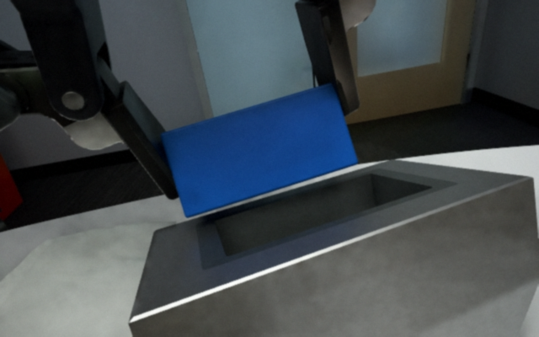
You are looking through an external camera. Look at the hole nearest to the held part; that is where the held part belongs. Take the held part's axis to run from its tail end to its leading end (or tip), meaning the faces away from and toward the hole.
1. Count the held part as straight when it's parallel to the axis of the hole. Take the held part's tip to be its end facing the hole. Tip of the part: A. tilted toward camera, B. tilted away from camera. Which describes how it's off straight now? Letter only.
A
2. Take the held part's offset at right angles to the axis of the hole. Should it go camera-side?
Yes.
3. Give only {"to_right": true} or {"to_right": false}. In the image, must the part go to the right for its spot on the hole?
{"to_right": true}
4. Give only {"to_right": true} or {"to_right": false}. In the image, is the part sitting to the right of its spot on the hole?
{"to_right": false}
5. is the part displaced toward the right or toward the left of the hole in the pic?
toward the left
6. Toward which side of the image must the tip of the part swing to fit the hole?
Left
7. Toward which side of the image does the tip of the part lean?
Right
